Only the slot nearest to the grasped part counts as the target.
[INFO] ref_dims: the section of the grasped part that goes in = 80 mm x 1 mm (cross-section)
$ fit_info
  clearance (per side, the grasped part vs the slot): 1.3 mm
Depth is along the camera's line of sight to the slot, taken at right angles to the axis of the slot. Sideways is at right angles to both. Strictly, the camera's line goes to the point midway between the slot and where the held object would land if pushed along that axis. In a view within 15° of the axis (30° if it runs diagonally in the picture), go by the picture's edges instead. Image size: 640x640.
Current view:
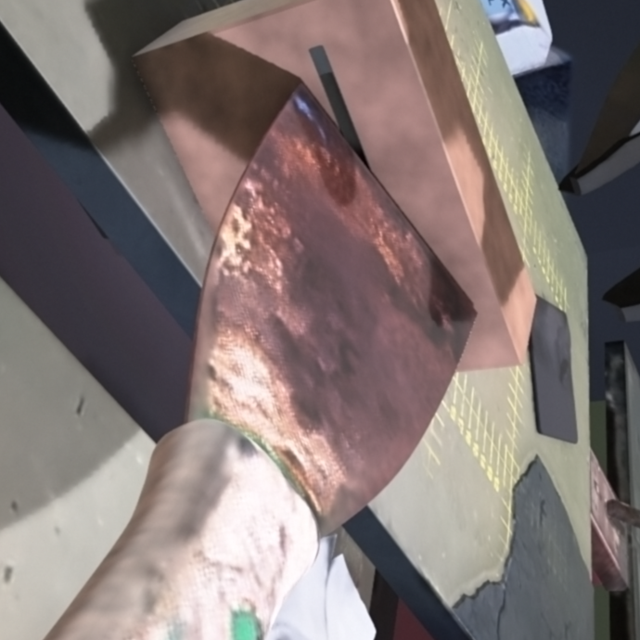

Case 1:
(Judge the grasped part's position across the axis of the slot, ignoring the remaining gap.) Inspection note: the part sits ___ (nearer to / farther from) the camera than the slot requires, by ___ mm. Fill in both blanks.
Nearer to, 5.7 mm

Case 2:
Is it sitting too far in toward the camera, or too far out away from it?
Too far in toward the camera

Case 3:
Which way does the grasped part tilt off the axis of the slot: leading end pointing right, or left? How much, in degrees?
0 deg
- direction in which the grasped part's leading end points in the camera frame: [0.34, -0.46, 0.82]
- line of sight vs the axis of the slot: 32 deg

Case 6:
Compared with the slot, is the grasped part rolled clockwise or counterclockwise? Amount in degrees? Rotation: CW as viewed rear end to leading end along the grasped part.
counterclockwise, 17 deg

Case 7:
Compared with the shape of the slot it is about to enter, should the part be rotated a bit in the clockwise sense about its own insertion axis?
Yes
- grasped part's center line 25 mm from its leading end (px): (367, 248)
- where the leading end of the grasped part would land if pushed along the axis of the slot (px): (393, 197)
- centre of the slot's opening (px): (379, 210)
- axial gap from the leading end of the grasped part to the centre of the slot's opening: 2.3 mm
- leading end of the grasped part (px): (391, 201)
